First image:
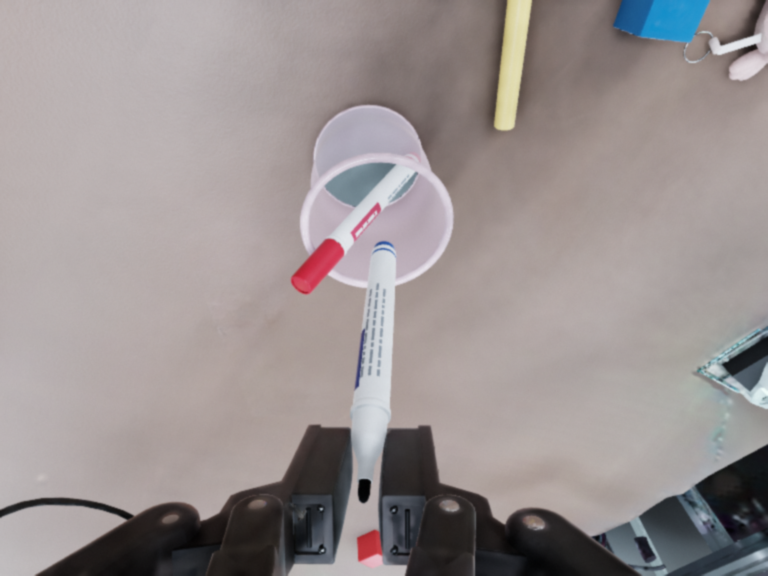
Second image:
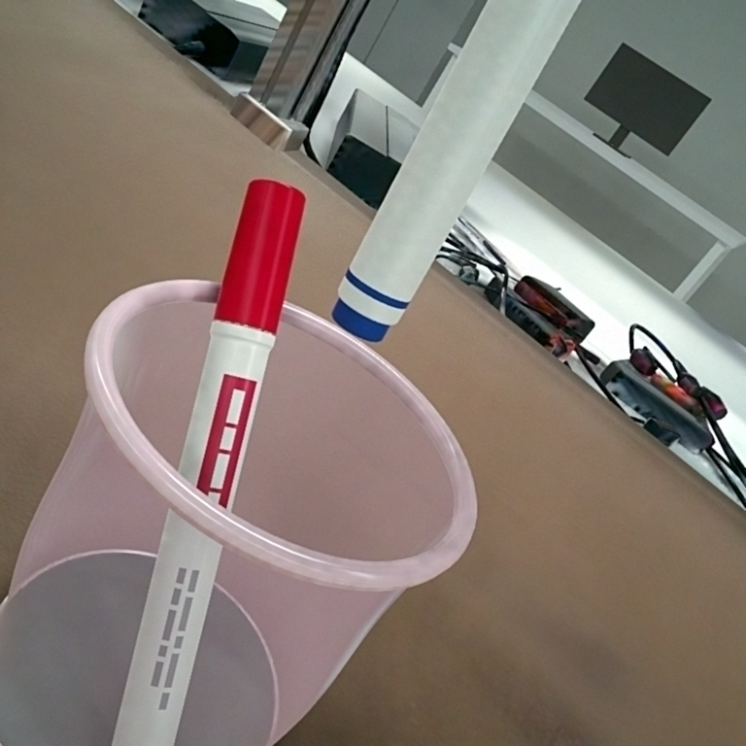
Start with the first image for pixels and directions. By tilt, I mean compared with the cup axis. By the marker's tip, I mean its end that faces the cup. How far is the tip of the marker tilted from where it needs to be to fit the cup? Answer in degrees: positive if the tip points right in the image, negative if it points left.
+8°
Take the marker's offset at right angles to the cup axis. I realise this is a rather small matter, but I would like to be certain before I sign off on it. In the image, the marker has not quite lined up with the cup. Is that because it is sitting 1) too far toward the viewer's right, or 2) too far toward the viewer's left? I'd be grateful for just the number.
1
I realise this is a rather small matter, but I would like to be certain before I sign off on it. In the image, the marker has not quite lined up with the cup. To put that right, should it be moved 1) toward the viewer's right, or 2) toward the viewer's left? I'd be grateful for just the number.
2
